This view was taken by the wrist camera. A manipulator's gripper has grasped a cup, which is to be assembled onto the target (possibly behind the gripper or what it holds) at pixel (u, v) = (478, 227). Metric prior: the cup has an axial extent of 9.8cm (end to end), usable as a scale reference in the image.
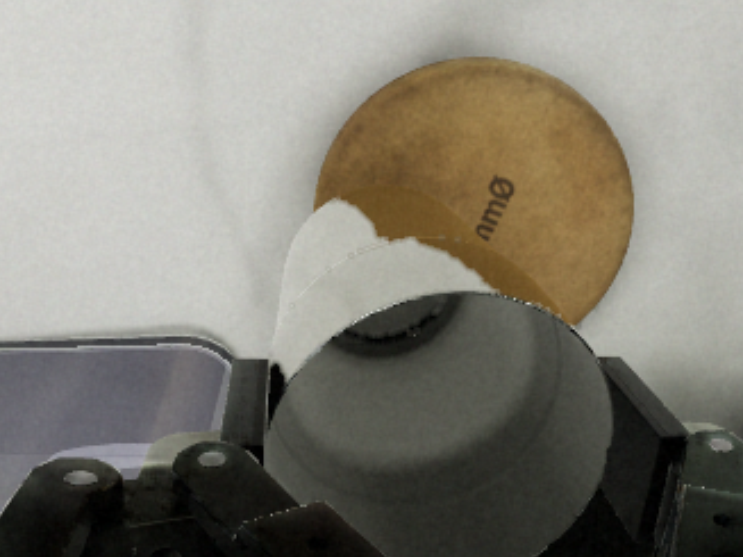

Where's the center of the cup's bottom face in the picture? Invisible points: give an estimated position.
(378, 270)
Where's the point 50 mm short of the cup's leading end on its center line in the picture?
(405, 346)
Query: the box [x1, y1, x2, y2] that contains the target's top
[314, 63, 633, 366]
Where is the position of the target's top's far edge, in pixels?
(500, 363)
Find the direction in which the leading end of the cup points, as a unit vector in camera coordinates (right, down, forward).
[0.01, -0.36, 0.93]
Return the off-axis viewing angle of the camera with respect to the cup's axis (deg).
22 degrees
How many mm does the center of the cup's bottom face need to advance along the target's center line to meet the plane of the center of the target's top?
10.2 mm
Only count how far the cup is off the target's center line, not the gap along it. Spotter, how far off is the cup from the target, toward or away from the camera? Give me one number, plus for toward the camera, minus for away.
-2.7 mm
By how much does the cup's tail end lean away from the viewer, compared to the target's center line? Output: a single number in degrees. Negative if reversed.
-4
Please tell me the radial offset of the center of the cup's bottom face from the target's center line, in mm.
31.9 mm
